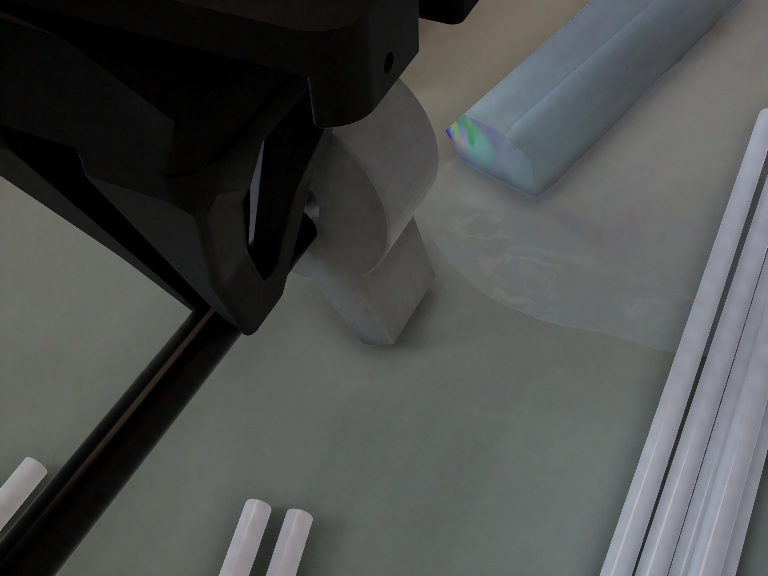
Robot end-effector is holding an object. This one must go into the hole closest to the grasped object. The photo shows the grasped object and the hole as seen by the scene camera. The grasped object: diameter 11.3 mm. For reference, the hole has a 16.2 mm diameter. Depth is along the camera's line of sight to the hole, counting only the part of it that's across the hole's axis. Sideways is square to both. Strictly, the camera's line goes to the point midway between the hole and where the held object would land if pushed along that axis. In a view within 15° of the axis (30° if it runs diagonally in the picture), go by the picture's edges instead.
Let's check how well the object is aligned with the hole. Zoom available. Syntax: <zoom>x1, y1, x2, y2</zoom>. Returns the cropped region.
<zoom>140, 110, 420, 390</zoom>
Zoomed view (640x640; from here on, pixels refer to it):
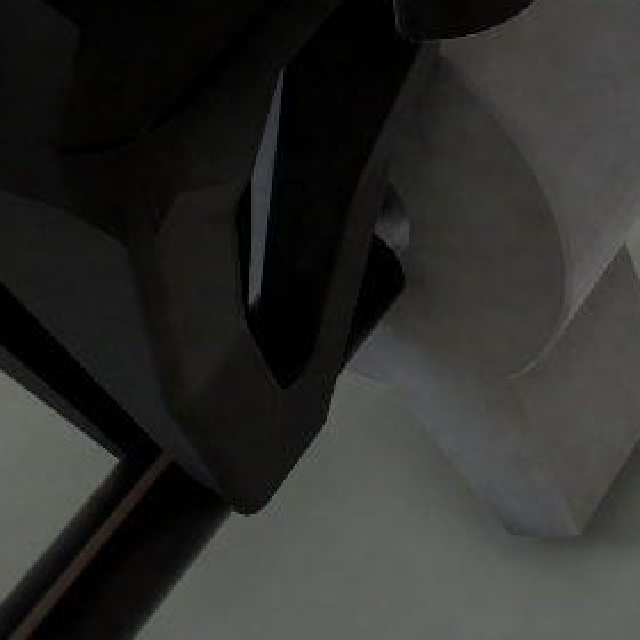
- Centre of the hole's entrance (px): (339, 202)
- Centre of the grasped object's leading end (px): (356, 262)
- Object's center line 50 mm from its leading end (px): (79, 607)
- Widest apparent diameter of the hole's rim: 161 px
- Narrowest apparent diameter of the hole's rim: 98 px
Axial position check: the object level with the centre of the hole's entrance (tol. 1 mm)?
Yes
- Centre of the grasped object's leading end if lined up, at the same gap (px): (338, 204)
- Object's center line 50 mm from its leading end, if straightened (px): (77, 611)
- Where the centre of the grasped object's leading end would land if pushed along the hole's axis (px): (357, 261)
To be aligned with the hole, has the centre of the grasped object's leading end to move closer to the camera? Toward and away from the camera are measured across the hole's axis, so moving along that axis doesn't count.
Yes
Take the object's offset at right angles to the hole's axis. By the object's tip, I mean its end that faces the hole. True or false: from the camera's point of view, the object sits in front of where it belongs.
False
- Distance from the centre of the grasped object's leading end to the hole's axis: 7.7 mm
